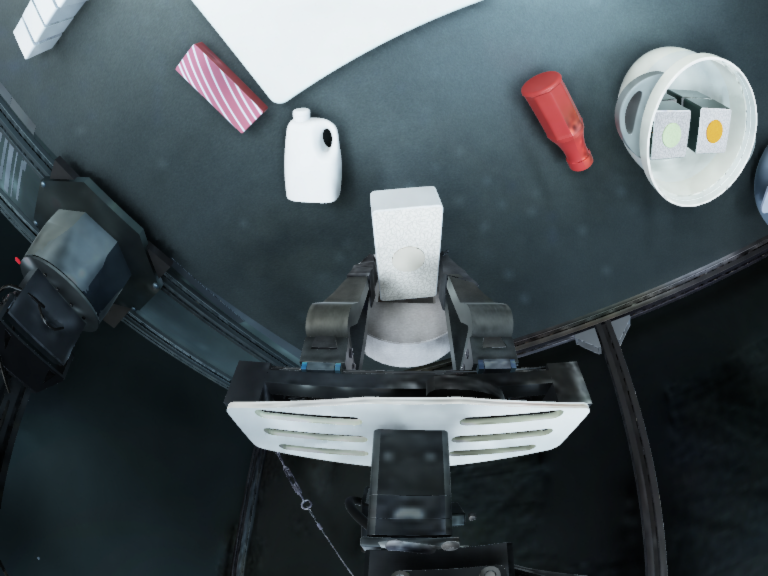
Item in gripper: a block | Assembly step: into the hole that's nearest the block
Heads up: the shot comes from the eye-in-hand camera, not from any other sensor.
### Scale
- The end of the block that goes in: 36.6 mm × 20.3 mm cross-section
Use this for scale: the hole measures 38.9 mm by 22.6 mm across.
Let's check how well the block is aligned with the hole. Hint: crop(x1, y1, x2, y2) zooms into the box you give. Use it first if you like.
crop(320, 170, 490, 340)
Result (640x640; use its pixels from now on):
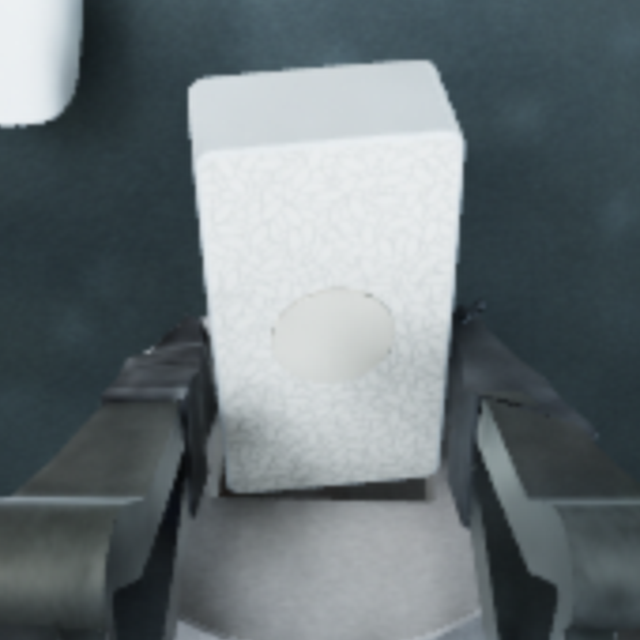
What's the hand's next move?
Turn the block 8° clockwise, as seen from its tail end. Then slide it straight in.
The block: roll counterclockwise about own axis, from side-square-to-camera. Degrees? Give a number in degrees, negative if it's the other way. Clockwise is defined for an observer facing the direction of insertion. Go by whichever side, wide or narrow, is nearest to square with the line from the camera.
7
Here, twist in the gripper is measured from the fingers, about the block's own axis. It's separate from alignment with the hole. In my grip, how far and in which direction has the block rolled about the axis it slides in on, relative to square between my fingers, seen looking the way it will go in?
7° counterclockwise
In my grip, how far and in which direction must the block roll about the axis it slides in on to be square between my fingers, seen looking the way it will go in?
7° clockwise
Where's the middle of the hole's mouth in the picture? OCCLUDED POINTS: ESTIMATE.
(323, 450)
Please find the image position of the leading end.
(326, 443)
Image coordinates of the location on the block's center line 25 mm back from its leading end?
(326, 339)
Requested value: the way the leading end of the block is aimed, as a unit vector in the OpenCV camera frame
[0.05, 0.68, 0.73]
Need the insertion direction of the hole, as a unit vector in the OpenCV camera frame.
[0.04, 0.67, 0.74]
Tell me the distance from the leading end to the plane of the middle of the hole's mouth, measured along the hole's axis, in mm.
1.8
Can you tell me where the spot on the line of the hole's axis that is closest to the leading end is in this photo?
(323, 444)
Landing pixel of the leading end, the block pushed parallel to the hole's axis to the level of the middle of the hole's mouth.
(326, 450)
